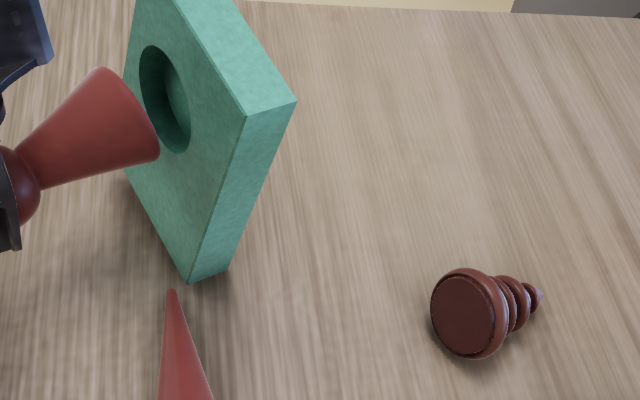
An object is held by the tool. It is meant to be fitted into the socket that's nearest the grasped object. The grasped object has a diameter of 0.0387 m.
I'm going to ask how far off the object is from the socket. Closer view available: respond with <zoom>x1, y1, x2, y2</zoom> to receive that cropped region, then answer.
<zoom>0, 0, 340, 340</zoom>
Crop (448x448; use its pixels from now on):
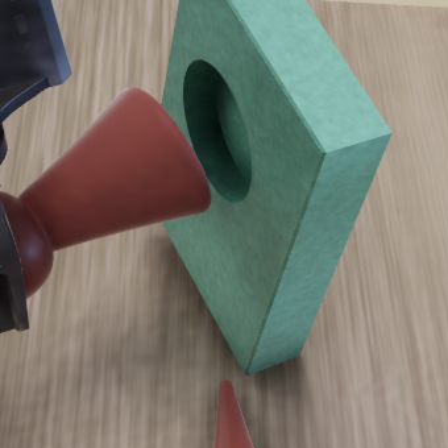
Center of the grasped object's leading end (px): (172, 146)
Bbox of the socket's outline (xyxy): [183, 59, 251, 202]
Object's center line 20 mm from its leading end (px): (109, 185)
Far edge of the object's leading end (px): (155, 149)
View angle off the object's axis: 76°
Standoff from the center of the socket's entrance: 12.2 mm
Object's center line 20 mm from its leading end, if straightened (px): (102, 166)
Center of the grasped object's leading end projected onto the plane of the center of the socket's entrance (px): (213, 135)
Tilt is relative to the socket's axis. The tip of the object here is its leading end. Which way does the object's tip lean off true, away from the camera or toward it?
Toward
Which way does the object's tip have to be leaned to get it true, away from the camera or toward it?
Away
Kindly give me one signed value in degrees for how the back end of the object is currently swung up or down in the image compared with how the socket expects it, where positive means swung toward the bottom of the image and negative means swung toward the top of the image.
+15°
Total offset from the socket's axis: 2.5 mm
